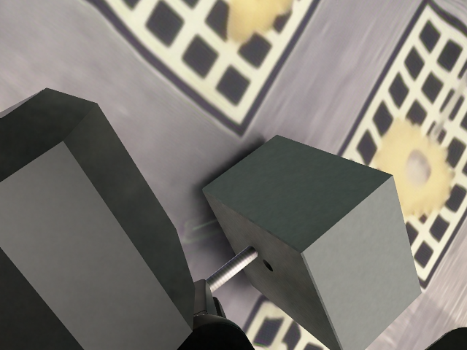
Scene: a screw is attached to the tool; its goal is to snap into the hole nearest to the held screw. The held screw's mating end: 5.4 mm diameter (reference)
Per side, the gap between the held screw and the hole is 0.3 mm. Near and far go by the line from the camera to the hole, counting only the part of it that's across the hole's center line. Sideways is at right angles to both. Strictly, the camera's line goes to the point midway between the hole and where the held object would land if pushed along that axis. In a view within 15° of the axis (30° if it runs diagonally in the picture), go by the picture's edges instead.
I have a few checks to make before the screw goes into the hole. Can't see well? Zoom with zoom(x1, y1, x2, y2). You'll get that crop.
zoom(190, 190, 300, 300)
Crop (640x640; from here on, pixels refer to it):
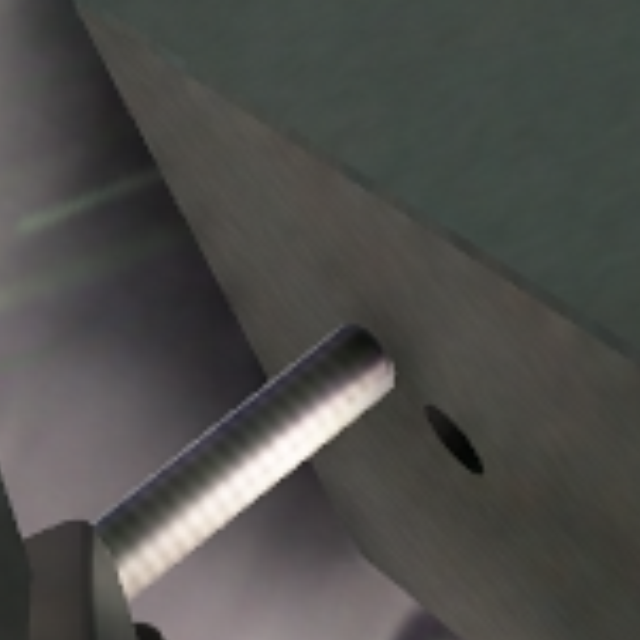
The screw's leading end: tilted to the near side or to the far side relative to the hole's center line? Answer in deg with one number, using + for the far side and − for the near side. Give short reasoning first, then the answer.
If it were straight, the screw would be seen about 75° from end-on
It's seen about 76° from end-on
Its tail end leans 76 - 75 = 1° to the far side, so its leading end points to the near side
So: -1
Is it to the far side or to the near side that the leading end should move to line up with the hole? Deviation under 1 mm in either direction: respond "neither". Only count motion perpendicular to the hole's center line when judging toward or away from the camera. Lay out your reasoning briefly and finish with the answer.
Leading end at (375, 349), hole at (454, 439)
Gap along the axis ≈ 1.4 mm
Pushed straight in, it lands at (391, 337)
Its miss has a component of 15.2 px to the near side
Scale that way ≈ 3.73 px/mm
Offset = 15.2 / 3.73 = 4.1 mm
So: far side
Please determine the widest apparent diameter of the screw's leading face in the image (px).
80 px
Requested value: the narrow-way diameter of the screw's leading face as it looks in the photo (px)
19 px
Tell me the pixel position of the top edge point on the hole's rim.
(425, 404)
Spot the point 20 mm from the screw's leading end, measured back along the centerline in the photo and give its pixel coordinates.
(146, 533)
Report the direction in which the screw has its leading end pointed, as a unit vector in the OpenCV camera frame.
[0.77, -0.56, 0.30]
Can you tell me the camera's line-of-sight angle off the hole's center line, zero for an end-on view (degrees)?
75°
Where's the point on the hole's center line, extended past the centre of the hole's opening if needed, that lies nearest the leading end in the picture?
(438, 452)
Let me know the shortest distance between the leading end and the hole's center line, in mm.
9.1 mm
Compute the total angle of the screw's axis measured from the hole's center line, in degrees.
1°
